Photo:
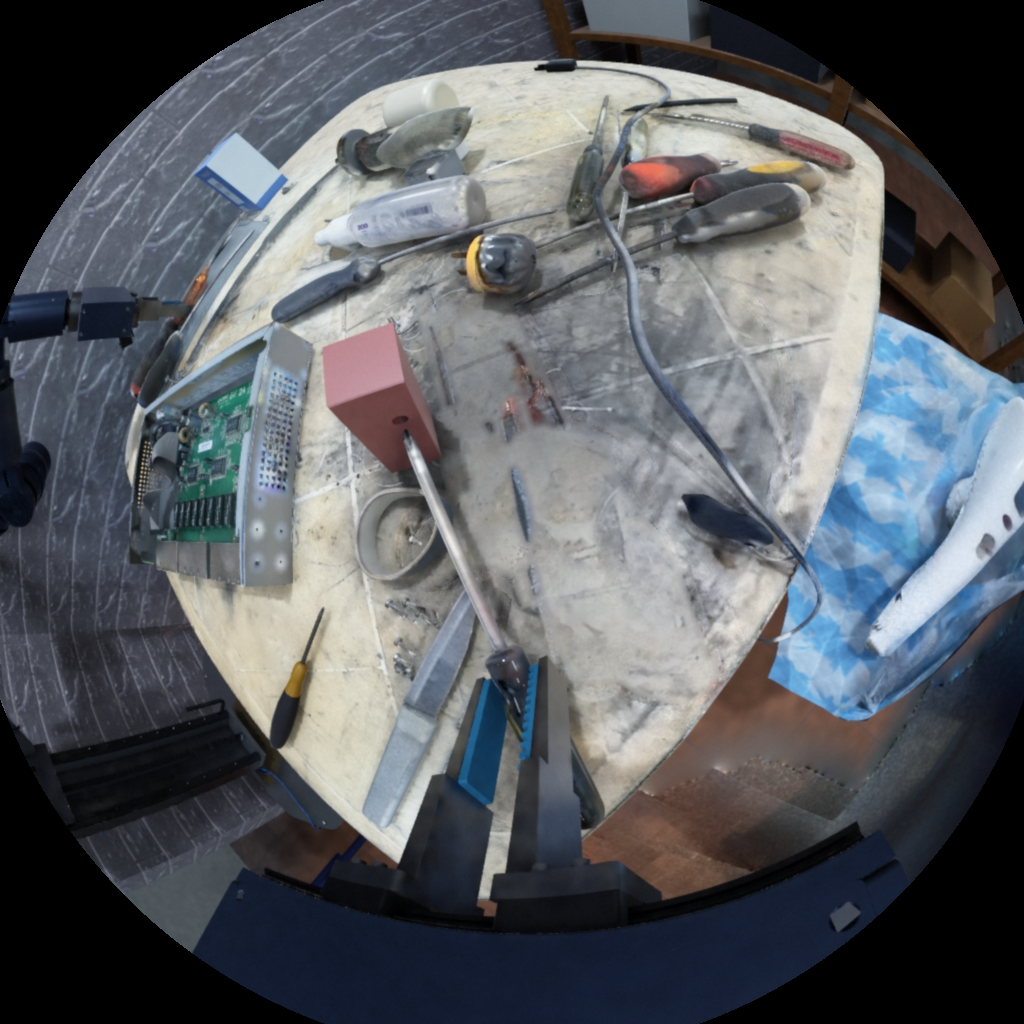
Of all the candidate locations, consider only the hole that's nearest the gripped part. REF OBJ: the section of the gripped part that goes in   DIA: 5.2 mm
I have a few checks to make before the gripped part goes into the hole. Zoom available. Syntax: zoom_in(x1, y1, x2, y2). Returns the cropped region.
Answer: zoom_in(360, 380, 470, 490)
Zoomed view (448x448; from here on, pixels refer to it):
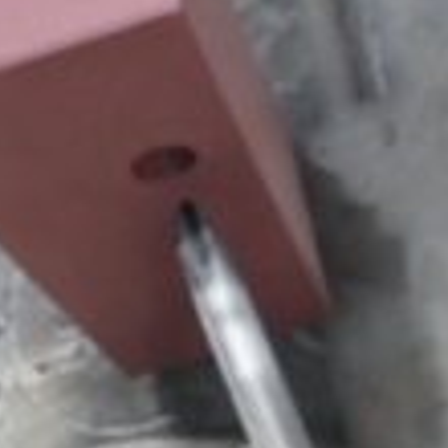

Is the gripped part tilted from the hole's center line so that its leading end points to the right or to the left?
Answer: left

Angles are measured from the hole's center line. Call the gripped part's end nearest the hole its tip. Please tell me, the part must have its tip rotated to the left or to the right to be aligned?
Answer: To the right.

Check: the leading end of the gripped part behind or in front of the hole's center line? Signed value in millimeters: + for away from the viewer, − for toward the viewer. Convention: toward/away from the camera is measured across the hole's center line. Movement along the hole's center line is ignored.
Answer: 7.3

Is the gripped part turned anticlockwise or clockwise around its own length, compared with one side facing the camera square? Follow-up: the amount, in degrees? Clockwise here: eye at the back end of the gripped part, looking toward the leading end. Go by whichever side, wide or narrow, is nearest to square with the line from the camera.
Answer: Unclear from this view: somewhere between 11° clockwise and 27° anticlockwise. A closer look or another angle would help.

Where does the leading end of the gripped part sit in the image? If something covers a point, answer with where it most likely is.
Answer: (183, 201)

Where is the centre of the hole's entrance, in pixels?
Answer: (164, 163)

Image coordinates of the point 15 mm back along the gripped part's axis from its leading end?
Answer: (231, 324)

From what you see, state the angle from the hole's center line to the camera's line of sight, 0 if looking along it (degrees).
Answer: 62°

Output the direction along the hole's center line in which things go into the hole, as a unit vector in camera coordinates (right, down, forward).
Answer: [-0.28, -0.94, 0.18]

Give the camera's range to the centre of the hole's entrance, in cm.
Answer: 15.6 cm

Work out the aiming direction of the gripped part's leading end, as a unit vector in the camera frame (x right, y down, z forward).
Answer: [-0.42, -0.89, 0.16]

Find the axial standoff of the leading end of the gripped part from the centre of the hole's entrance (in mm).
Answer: 1.1 mm

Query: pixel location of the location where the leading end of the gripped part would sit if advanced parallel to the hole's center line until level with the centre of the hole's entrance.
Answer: (181, 192)
